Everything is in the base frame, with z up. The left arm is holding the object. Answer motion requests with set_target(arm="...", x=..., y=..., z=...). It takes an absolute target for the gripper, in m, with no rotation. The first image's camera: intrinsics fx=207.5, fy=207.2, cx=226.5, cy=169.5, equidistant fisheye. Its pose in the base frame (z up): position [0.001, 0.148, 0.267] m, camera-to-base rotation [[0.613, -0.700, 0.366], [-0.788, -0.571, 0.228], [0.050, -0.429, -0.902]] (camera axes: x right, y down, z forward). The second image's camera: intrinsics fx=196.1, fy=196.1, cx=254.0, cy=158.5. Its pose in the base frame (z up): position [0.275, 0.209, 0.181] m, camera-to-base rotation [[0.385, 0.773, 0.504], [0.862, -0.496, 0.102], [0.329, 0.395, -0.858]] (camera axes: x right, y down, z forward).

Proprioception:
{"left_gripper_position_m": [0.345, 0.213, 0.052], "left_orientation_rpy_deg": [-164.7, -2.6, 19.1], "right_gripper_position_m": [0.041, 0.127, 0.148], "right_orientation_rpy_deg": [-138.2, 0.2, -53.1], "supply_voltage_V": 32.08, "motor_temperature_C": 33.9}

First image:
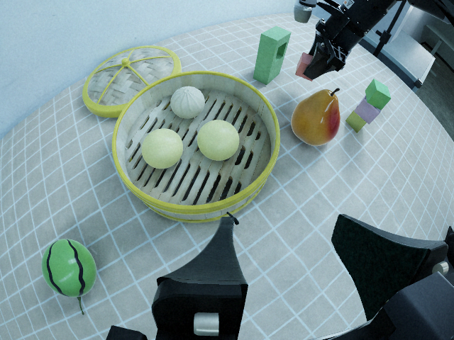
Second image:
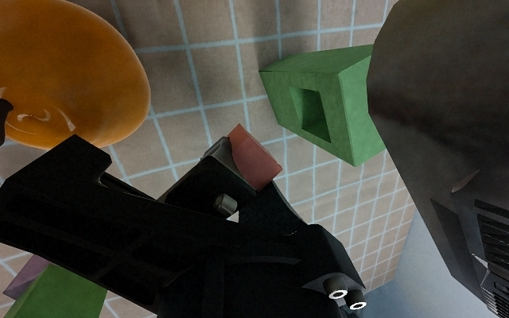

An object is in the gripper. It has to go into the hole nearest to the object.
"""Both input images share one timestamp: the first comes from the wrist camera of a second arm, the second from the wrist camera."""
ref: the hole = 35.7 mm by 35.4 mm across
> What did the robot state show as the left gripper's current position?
[0.345, 0.213, 0.052]

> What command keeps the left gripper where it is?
set_target(arm="left", x=0.345, y=0.213, z=0.052)

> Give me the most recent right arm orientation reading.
[-138.2, 0.2, -53.1]
